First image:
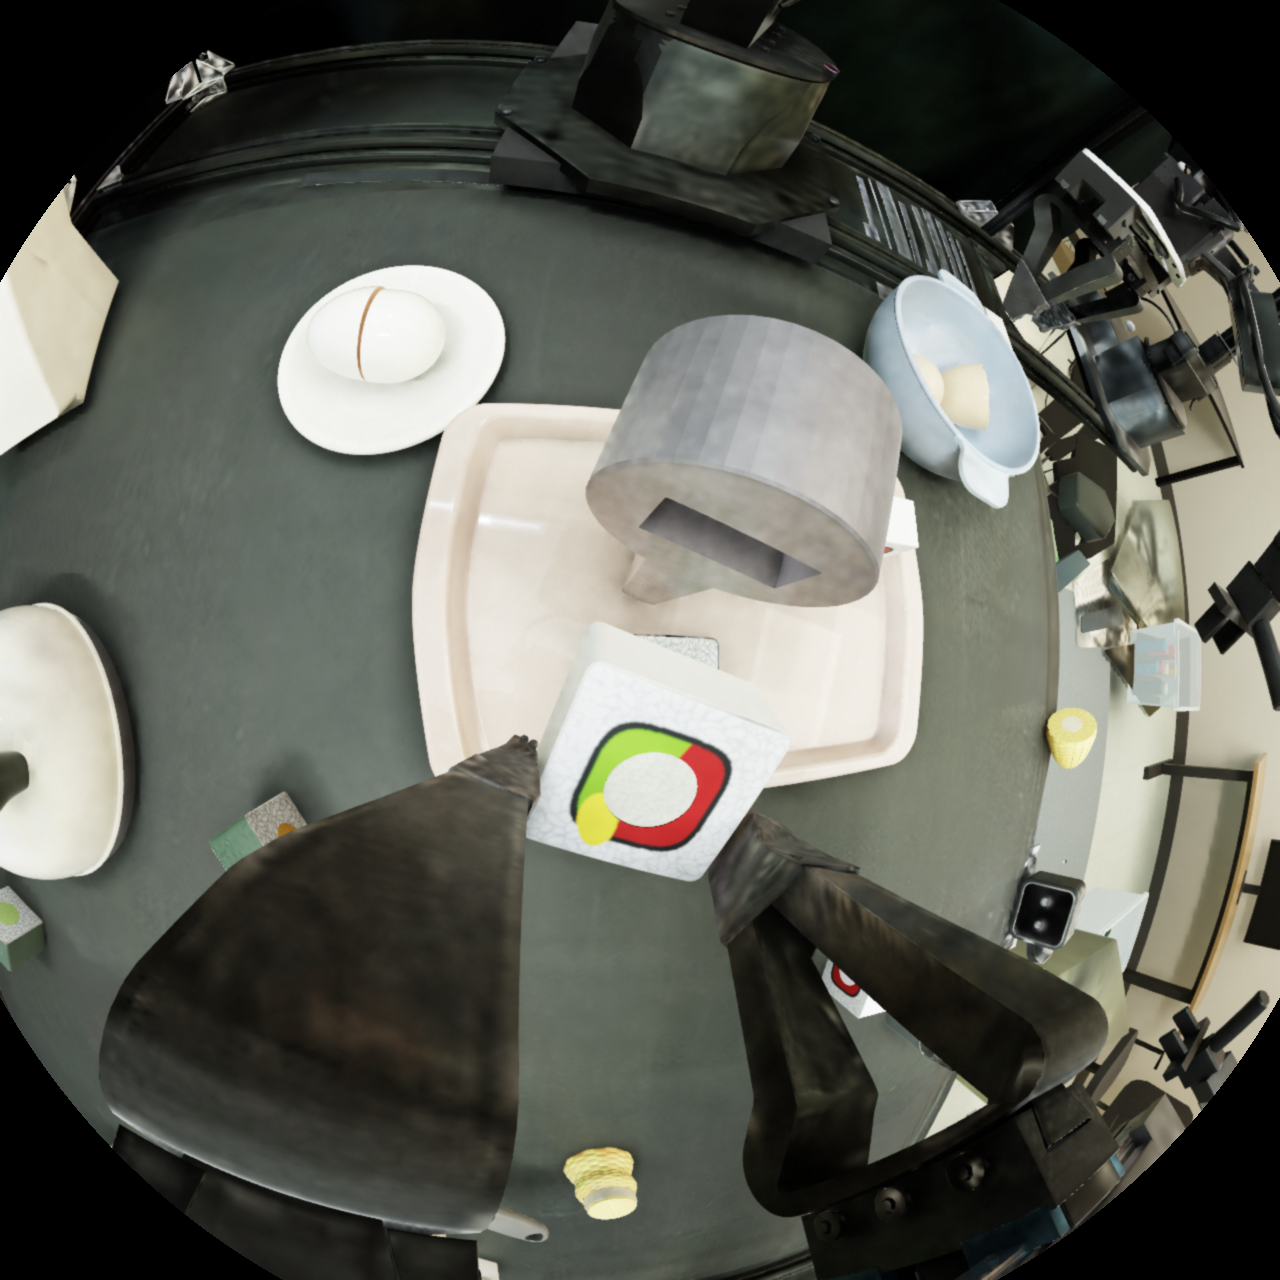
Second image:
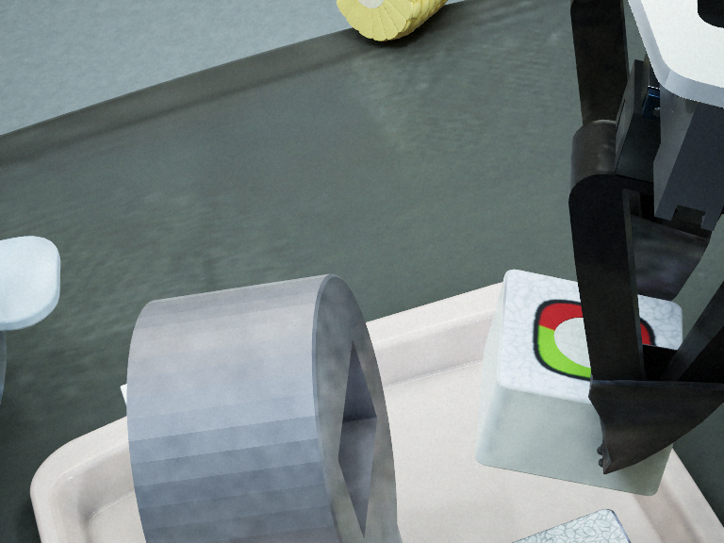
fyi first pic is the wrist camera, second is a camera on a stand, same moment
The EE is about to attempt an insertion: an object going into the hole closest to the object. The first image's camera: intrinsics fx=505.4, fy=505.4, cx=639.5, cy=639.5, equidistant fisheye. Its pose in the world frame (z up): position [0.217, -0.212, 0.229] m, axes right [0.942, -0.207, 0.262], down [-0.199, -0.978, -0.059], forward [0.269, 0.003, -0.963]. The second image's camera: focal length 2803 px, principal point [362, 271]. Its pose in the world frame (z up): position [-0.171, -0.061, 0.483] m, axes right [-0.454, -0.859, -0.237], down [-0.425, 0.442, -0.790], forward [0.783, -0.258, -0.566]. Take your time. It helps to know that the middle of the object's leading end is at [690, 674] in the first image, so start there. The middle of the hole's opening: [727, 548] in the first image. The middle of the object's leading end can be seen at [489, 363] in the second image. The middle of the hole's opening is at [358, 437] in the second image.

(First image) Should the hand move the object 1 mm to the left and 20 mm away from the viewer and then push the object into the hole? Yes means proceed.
No. Tilt the object's back end 8° to the right and 23° toward the viewer, pivoting on its leading end. Then make that move, and guide it straight in.
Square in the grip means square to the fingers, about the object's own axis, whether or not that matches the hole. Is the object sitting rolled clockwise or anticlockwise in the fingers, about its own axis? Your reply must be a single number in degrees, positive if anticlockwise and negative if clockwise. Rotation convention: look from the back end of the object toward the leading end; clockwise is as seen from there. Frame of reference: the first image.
1
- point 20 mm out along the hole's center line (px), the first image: [701, 630]
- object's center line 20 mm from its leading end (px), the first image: [643, 764]
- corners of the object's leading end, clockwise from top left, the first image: [592, 617], [760, 684], [797, 735], [592, 658]
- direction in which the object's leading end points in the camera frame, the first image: [0.41, -0.87, -0.26]
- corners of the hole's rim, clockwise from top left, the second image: [352, 338], [377, 417], [364, 540], [337, 459]
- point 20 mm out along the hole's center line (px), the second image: [452, 424]
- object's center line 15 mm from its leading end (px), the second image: [562, 378]
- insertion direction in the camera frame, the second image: [-0.97, 0.15, 0.20]
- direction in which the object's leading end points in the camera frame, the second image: [-0.98, -0.19, -0.05]
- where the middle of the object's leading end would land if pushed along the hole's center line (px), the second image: [333, 386]
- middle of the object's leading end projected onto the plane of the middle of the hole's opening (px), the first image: [742, 513]
